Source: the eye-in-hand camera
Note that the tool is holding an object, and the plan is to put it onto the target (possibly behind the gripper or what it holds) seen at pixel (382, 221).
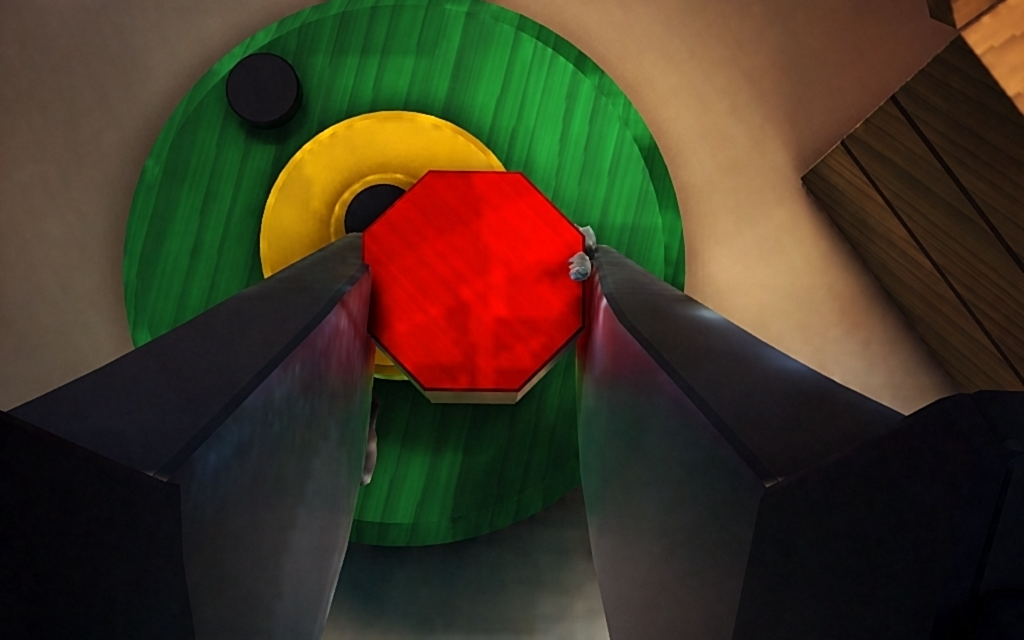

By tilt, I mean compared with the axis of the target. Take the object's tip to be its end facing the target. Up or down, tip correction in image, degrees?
Up 2°
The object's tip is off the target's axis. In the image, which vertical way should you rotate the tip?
Up
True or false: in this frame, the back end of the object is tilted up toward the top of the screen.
True
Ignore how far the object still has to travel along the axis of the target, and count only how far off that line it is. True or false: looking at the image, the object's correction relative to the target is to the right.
False
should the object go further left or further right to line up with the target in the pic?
further left
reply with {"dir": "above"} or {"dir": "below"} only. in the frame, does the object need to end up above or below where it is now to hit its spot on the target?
{"dir": "above"}
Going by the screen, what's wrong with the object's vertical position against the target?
It's low
